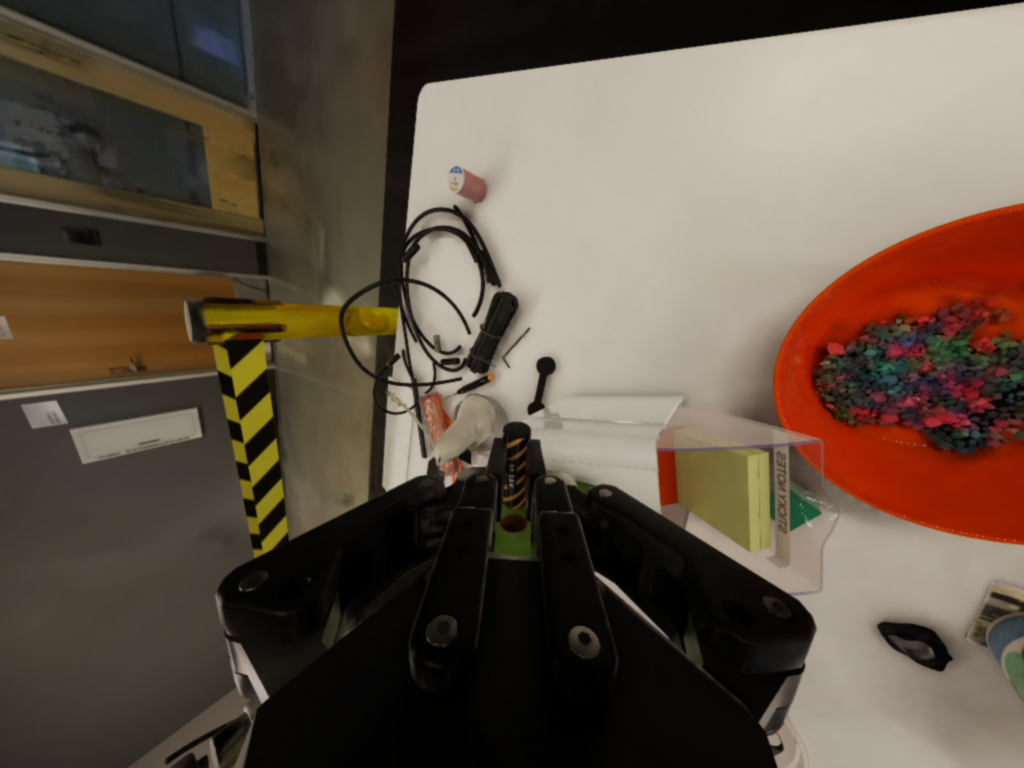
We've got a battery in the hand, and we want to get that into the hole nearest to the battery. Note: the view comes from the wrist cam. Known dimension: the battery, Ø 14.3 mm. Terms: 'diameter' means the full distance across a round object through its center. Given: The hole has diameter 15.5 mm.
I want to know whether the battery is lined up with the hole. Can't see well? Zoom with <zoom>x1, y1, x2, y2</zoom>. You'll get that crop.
<zoom>410, 410, 600, 600</zoom>
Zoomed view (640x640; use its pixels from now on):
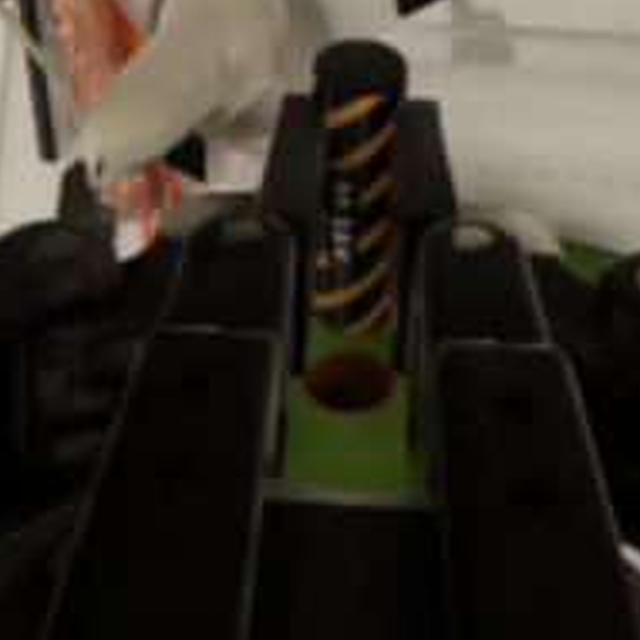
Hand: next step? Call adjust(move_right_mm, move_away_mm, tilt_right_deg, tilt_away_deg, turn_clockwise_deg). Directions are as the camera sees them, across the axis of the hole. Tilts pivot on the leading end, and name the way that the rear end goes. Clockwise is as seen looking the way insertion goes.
adjust(-0.2, 4.1, 0, 13, 0)
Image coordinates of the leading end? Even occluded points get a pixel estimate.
[351, 307]
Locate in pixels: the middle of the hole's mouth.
[348, 381]
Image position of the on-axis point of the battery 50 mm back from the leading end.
[360, 63]
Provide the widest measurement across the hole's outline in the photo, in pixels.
86 px
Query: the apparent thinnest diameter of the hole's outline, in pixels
59 px
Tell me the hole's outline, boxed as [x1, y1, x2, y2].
[305, 352, 391, 412]
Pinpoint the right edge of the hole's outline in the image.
[391, 382]
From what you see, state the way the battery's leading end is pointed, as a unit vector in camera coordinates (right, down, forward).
[-0.02, 0.90, 0.44]
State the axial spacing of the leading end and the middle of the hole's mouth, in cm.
1.79 cm
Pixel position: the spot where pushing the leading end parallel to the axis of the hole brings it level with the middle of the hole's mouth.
[349, 397]
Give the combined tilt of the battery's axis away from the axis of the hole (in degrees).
12.8 deg
